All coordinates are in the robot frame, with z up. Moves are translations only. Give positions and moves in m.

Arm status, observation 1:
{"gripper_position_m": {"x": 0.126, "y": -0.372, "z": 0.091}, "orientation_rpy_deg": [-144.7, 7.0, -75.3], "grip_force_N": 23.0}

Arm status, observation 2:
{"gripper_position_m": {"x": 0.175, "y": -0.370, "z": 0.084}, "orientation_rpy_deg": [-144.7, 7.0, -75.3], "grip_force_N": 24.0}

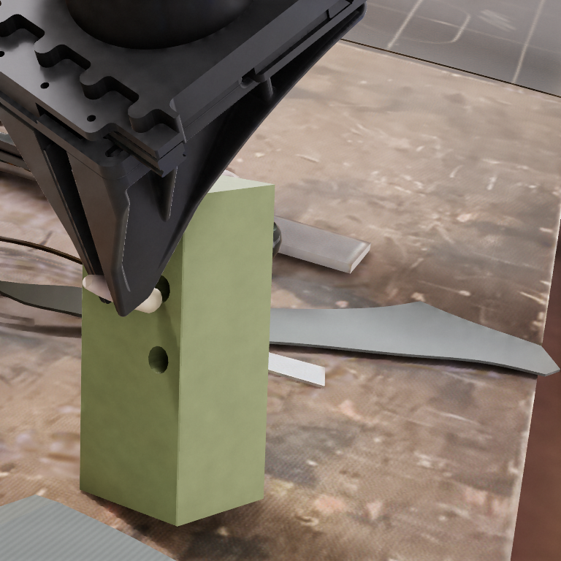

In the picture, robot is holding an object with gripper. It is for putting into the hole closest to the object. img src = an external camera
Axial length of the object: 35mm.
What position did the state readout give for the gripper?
{"x": 0.175, "y": -0.370, "z": 0.084}
